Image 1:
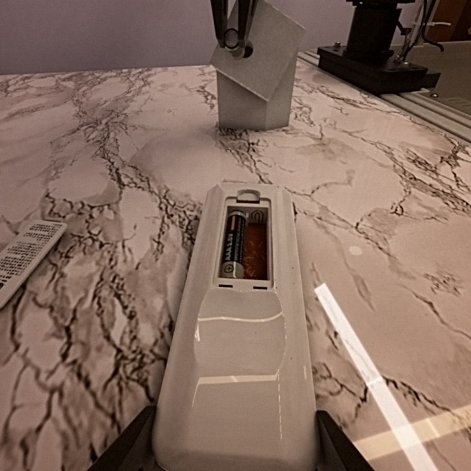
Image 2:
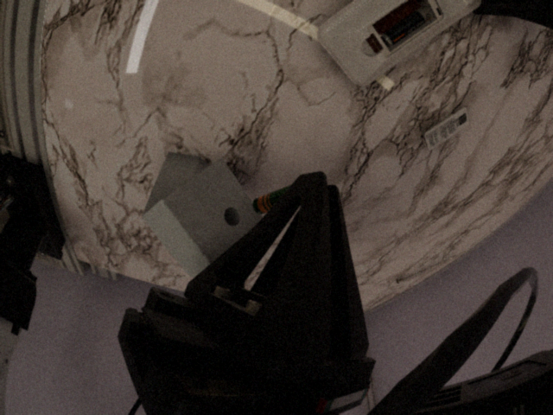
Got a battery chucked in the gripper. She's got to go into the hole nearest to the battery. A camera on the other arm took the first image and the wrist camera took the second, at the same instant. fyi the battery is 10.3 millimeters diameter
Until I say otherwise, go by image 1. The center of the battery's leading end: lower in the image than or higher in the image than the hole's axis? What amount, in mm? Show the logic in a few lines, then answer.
Leading end at (237, 51), hole at (245, 48)
Gap along the axis ≈ 18.0 mm
Pushed straight in, it lands at (239, 56)
Its miss has a component of 7.3 px down in the image
Scale that way ≈ 1.55 px/mm
Offset = 7.3 / 1.55 = 4.7 mm
So: lower, 4.7 mm
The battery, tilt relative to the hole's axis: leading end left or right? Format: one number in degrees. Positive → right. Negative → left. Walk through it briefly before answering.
Leading end at (237, 51)
30 mm back along its center line: (233, 43)
If it were straight, that would be at (234, 43)
The difference has a component of 1.1 px left
At about 1.62 px/mm, that's 1.1 / 1.62 = 0.7 mm
Its back end leans asin(0.7 / 30) = 1° that way, so its leading end points right
So: +1
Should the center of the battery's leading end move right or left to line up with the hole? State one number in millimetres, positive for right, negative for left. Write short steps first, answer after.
Leading end at (237, 51), hole at (245, 48)
Gap along the axis ≈ 18.0 mm
Pushed straight in, it lands at (239, 56)
Its miss has a component of 6.2 px left
Scale that way ≈ 1.3 px/mm
Offset = 6.2 / 1.3 = 4.8 mm
So: +4.8
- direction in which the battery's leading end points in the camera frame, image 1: [0.09, -0.42, 0.90]
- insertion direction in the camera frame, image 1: [0.07, -0.43, 0.90]
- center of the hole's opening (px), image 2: (232, 216)
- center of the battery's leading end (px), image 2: (257, 206)
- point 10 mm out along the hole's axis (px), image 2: (241, 213)
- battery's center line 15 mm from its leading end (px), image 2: (276, 200)
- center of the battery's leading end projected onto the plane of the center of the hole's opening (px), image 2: (239, 213)
